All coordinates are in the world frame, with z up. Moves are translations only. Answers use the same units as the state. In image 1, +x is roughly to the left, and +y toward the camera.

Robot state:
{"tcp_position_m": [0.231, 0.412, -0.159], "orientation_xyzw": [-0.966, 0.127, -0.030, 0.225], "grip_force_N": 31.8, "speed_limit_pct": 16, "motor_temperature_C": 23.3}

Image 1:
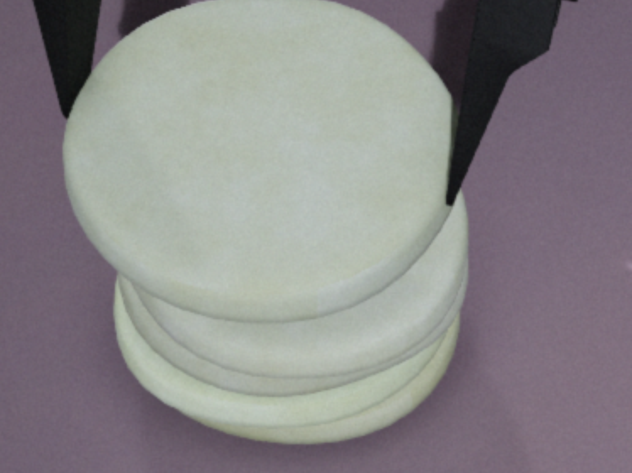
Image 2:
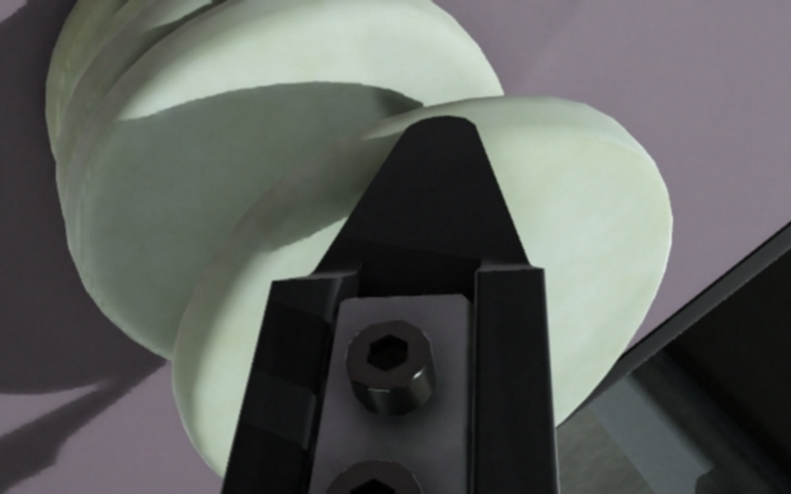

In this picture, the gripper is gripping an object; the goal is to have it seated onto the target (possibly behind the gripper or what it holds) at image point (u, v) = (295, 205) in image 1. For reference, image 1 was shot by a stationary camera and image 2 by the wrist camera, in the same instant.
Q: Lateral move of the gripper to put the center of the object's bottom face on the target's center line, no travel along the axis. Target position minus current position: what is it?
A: [-0.005, -0.007, 0.000]
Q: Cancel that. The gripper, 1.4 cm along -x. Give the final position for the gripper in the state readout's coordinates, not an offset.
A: [0.217, 0.412, -0.159]
